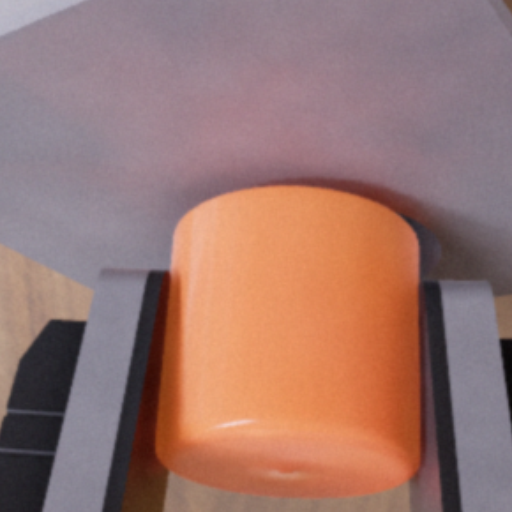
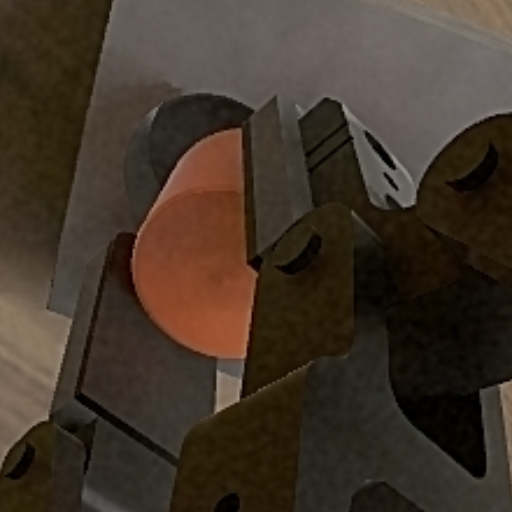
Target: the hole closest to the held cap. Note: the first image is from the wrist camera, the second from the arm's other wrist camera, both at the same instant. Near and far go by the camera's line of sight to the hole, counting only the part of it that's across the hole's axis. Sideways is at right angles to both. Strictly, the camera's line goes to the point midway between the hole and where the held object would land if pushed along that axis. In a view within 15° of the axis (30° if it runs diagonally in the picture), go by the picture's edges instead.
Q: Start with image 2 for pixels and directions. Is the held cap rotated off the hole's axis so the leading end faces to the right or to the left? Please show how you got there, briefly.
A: Leading end at (249, 209)
20 mm back along its center line: (230, 263)
If it were straight, that would be at (225, 258)
The difference has a component of 6.8 px to the right
At about 7.2 px/mm, that's 6.8 / 7.2 = 0.9 mm
Its rear end leans asin(0.9 / 20) = 3° that way, so its leading end points to the left
Final answer: left

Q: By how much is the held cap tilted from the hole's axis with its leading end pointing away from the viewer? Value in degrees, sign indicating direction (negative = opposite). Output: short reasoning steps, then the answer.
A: If it were straight, the held cap would be seen about 22° from end-on
It's seen about 24° from end-on
Its rear end leans 24 - 22 = 2° away from the viewer, so its leading end points toward the viewer
Final answer: -2

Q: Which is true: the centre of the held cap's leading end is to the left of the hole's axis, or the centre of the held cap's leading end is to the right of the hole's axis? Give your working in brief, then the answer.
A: Leading end at (249, 209), hole at (206, 178)
Gap along the axis ≈ 2.9 mm
Pushed straight in, it lands at (252, 202)
Its miss has a component of 52.3 px to the right
Scale that way ≈ 6.12 px/mm
Offset = 52.3 / 6.12 = 8.5 mm
Final answer: right
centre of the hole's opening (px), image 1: (321, 253)
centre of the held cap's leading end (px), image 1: (295, 247)
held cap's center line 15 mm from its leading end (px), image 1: (289, 375)
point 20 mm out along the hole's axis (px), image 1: (316, 418)
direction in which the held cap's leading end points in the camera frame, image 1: [0.06, -0.87, 0.49]
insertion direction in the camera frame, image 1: [0.06, -0.90, 0.44]
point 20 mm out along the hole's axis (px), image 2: (176, 221)
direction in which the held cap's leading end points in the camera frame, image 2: [0.22, -0.44, 0.87]
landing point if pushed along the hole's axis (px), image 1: (296, 223)

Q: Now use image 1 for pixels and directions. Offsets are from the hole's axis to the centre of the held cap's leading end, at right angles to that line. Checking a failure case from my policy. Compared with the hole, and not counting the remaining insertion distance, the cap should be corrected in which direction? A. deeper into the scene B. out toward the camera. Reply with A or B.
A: A

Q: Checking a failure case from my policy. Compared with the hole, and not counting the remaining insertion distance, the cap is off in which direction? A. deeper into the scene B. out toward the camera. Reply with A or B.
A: B
